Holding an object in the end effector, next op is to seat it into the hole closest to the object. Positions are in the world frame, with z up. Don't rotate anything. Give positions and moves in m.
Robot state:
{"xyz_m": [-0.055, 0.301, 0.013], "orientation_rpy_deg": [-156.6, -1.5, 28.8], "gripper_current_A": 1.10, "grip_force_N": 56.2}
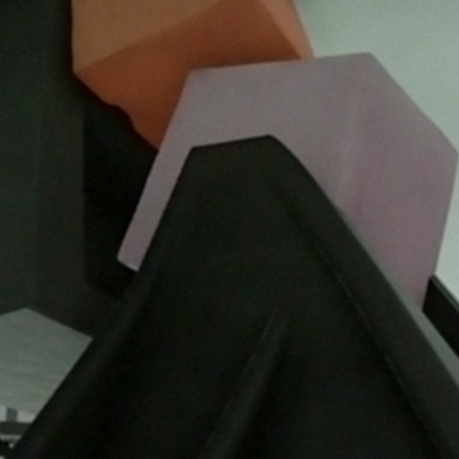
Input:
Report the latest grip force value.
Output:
56.2 N
